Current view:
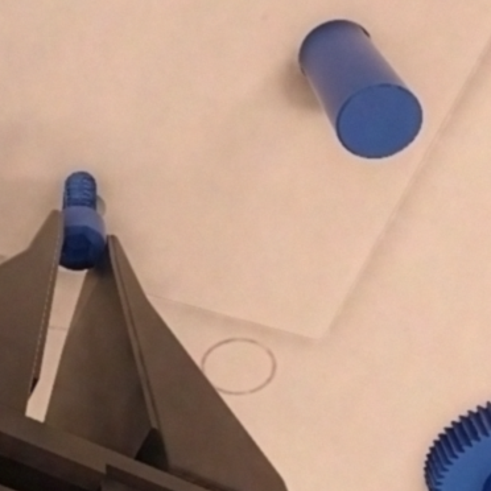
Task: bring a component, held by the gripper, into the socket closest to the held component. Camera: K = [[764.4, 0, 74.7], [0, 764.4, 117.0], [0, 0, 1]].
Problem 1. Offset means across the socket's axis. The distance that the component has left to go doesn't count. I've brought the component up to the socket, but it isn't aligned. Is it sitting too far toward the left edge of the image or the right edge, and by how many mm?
The left edge, 2.8 mm

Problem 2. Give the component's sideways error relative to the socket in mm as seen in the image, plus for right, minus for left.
-2.8 mm

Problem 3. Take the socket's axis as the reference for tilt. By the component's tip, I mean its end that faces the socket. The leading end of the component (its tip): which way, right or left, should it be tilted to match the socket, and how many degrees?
Right, 2°

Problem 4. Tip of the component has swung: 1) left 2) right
1

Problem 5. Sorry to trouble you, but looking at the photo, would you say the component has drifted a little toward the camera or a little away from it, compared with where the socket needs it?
toward

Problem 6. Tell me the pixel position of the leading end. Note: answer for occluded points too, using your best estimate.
(80, 185)

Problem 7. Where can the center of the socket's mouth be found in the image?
(88, 208)

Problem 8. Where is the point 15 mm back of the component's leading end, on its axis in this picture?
(79, 216)

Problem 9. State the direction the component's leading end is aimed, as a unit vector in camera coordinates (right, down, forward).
[0.03, -0.42, 0.90]

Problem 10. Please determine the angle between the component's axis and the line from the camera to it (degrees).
30

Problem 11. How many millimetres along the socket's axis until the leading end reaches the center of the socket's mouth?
2.1 mm

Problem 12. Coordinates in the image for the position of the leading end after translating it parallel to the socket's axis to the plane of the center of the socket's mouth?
(81, 181)
